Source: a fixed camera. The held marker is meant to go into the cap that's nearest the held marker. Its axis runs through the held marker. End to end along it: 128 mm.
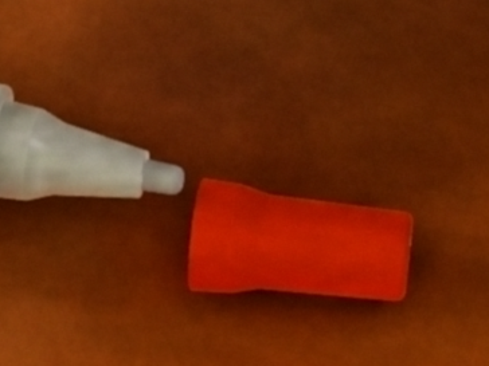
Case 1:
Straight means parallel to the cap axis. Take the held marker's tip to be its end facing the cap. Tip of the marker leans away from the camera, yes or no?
Yes

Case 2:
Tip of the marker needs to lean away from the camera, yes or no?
No

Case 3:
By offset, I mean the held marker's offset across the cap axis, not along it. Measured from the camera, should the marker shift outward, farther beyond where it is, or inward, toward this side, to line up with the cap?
Outward

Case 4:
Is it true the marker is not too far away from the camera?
Yes

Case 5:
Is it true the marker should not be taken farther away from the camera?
No

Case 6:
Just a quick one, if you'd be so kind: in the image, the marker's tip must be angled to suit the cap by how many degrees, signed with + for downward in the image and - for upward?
-4°

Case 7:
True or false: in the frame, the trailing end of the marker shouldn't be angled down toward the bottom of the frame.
False

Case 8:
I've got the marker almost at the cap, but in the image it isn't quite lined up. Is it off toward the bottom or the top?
top

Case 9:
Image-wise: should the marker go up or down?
Down
